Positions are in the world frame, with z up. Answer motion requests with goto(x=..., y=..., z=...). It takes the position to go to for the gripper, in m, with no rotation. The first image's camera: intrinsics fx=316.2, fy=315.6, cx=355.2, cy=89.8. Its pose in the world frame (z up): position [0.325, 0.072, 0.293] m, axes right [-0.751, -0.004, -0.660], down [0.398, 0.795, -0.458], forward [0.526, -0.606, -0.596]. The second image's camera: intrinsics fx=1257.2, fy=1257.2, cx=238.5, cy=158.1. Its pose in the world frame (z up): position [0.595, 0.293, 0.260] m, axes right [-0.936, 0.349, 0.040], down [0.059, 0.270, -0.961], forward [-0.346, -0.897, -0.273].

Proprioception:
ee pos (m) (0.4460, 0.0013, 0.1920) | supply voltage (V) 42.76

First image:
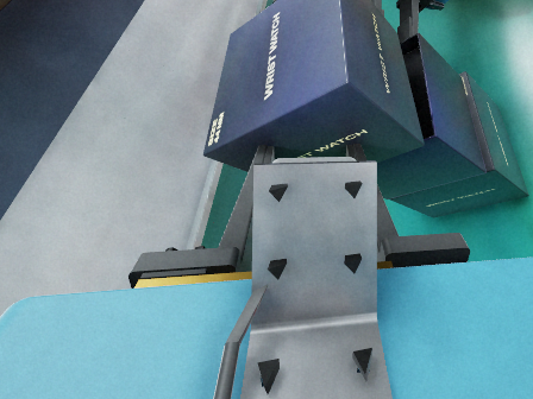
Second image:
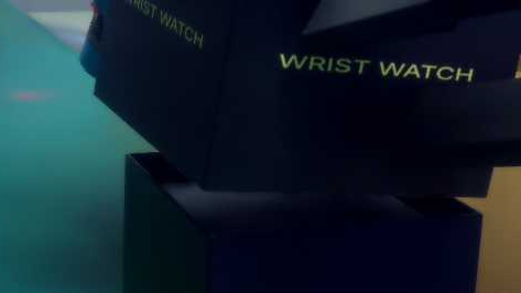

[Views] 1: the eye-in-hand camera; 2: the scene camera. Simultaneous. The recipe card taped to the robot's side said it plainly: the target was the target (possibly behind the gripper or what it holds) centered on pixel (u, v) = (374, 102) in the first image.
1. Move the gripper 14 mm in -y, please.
goto(x=0.4460, y=-0.0127, z=0.1920)
